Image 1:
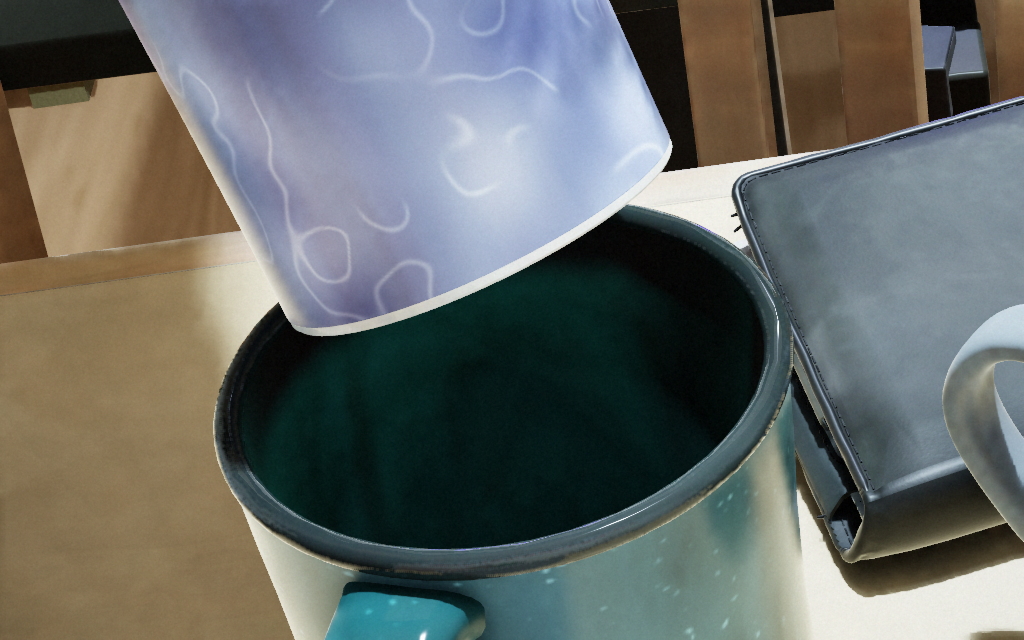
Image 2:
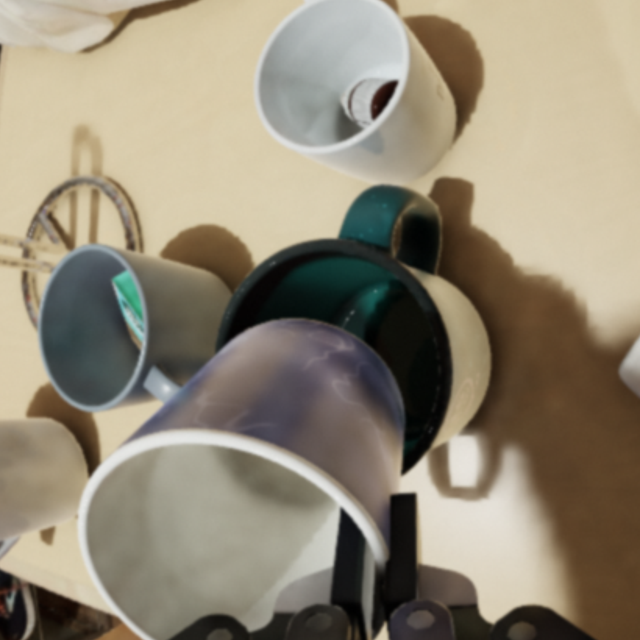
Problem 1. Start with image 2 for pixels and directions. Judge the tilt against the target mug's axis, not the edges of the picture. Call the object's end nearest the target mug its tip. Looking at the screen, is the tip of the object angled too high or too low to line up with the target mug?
Too high
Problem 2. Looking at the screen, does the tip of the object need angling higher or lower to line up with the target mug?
Lower
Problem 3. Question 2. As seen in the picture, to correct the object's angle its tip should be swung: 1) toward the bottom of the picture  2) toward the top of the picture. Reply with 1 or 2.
1
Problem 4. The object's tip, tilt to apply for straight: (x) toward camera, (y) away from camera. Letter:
x
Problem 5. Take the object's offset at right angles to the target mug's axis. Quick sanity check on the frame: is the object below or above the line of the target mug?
Below
